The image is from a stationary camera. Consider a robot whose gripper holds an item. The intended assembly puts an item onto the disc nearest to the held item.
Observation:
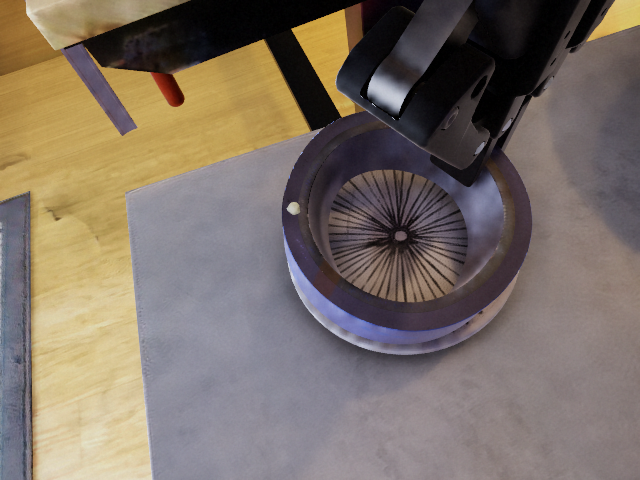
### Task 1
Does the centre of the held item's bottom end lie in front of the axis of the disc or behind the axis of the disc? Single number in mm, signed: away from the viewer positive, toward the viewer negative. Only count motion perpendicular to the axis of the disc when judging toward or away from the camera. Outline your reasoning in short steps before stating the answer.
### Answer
Bottom at (394, 230), disc at (399, 236)
Gap along the axis ≈ 8.4 mm
Pushed straight on, it lands at (394, 239)
Its miss has a component of 3.3 px toward the viewer
Scale that way ≈ 1.93 px/mm
Offset = 3.3 / 1.93 = 1.7 mm
Answer: -1.7
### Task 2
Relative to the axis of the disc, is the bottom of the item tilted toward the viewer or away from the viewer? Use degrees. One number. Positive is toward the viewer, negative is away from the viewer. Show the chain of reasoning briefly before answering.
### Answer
If it were straight, the item would be seen about 30° from end-on
It's seen about 24° from end-on
Its upper end leans 30 - 24 = 6° toward the viewer, so its bottom points away from the viewer
Answer: -6
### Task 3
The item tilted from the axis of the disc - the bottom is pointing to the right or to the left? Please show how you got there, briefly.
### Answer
Bottom at (394, 230)
20 mm back along its center line: (399, 210)
If it were straight, that would be at (393, 205)
The difference has a component of 5.6 px to the right
At about 2.56 px/mm, that's 5.6 / 2.56 = 2.2 mm
Its upper end leans asin(2.2 / 20) = 6° that way, so its bottom points to the left
Answer: left
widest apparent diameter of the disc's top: 235 px
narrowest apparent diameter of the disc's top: 202 px
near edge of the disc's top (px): (398, 350)
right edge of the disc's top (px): (521, 237)
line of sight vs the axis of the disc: 29 degrees
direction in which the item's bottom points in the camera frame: [0.04, 0.37, 0.93]
